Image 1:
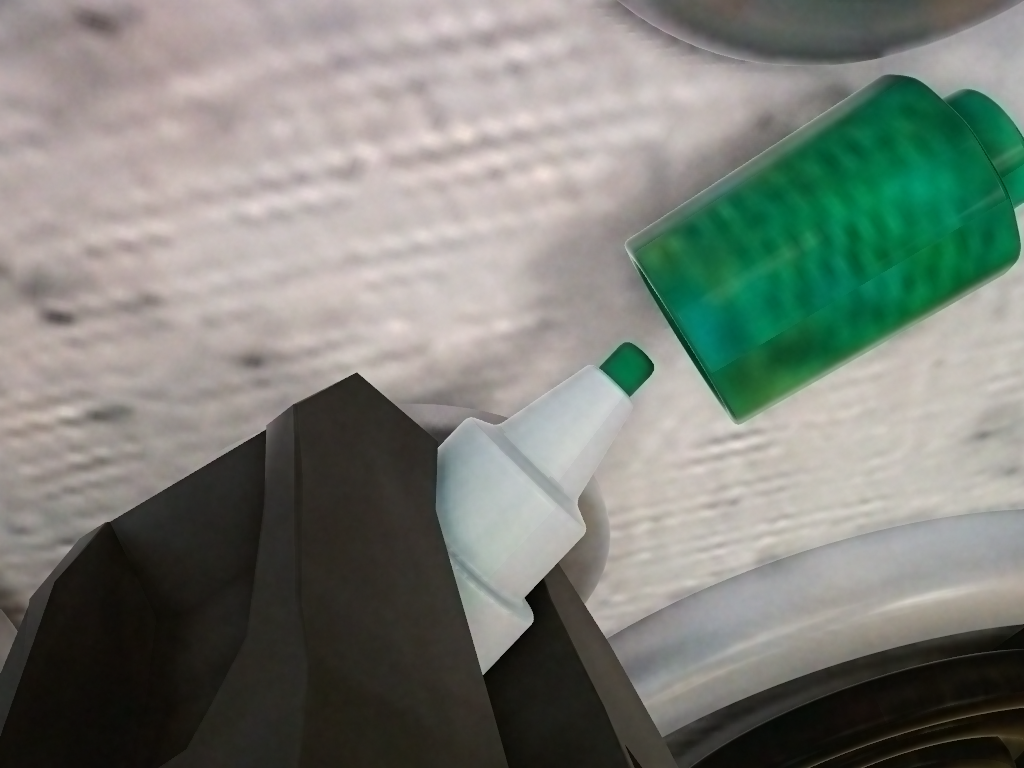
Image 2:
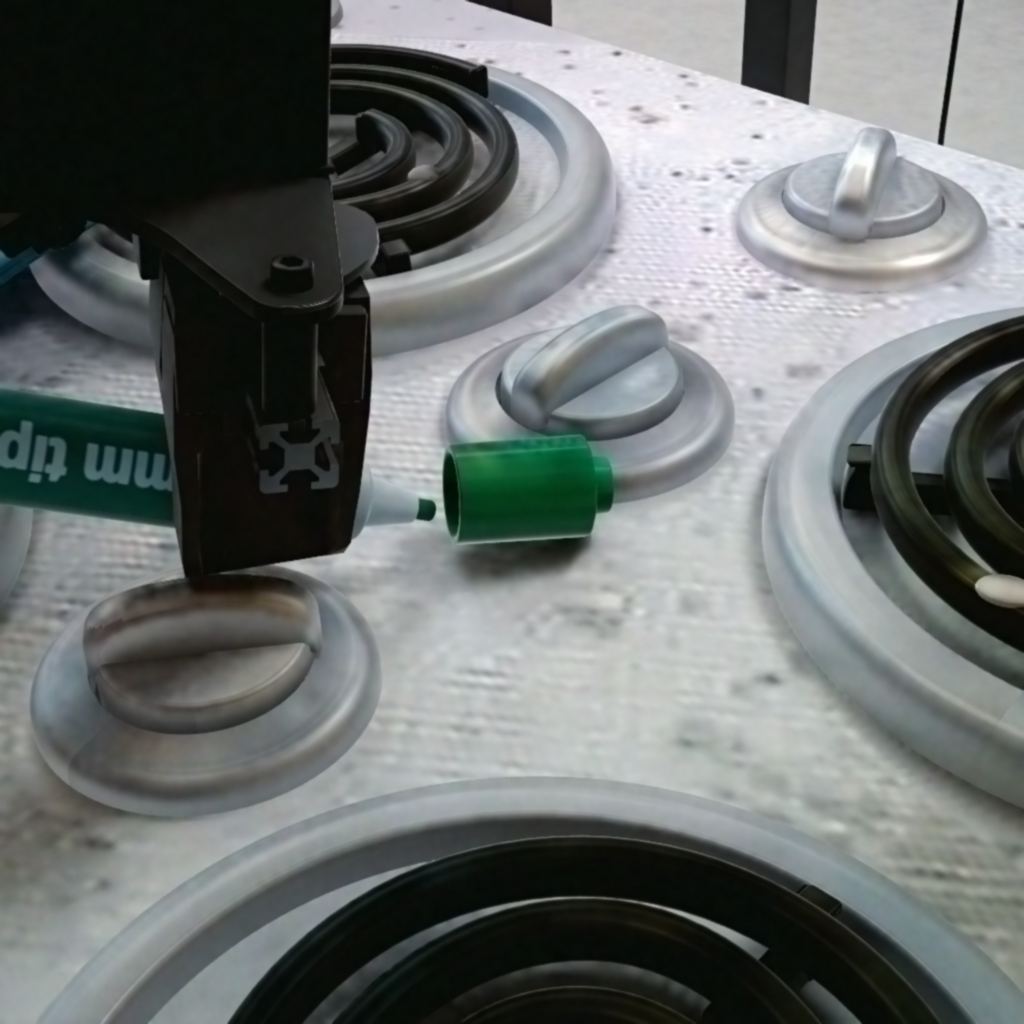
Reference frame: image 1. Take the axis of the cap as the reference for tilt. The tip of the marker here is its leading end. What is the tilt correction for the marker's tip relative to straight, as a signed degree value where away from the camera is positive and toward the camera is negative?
-9°

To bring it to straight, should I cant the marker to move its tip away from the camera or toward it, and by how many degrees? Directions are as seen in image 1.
Tip toward the camera, 9°

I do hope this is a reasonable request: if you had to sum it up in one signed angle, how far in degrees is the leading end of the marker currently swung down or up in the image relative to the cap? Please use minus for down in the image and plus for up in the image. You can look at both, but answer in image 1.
+15°

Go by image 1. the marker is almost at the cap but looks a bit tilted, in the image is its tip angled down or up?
its tip is angled up.

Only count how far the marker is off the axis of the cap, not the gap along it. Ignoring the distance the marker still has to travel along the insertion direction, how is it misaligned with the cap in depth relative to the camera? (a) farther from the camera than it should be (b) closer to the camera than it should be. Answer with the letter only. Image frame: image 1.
a
